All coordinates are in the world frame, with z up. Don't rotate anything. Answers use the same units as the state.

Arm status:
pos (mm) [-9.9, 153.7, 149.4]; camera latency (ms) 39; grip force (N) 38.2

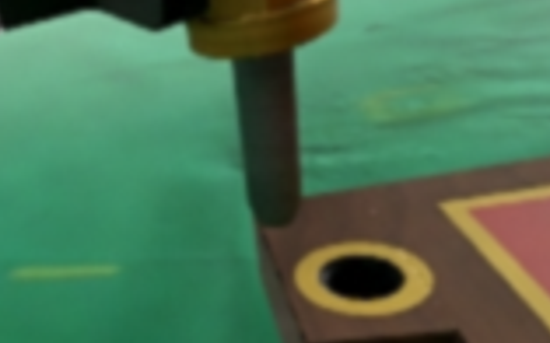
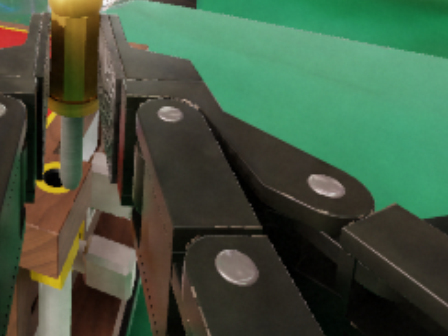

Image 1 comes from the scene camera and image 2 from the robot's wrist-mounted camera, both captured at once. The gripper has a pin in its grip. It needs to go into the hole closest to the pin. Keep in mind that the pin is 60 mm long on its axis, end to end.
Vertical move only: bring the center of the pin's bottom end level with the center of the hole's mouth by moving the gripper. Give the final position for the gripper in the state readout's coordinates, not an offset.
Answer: [-9.9, 153.7, 144.8]
